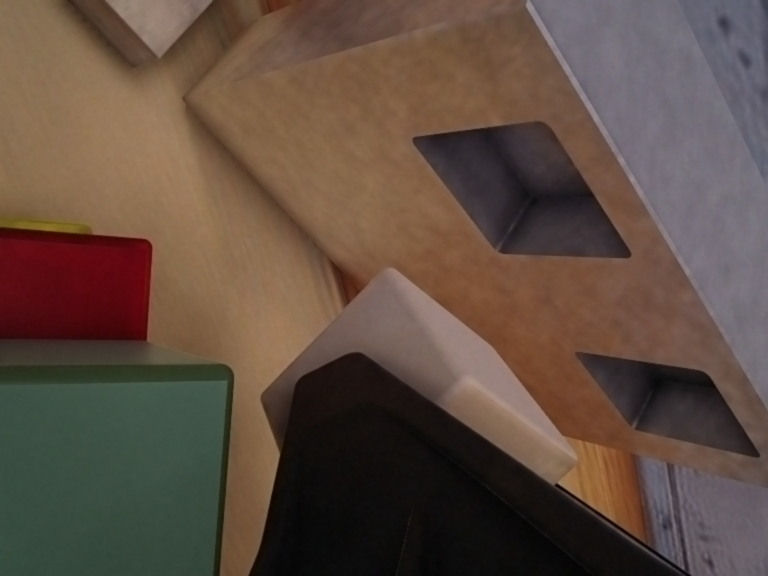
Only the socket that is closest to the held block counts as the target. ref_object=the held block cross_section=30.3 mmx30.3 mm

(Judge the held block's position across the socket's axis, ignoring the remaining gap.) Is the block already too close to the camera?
Yes
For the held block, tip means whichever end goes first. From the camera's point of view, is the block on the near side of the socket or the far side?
The near side.
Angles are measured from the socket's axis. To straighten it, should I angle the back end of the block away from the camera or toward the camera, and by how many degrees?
Toward the camera, 29 degrees
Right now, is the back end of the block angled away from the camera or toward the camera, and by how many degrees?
Away from the camera, 29 degrees
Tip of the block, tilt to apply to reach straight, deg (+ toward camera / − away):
-29°
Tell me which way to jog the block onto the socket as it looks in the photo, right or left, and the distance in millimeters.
Left, 9.1 millimeters
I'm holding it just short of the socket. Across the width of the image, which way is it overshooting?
To the right.
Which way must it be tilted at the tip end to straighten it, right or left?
left
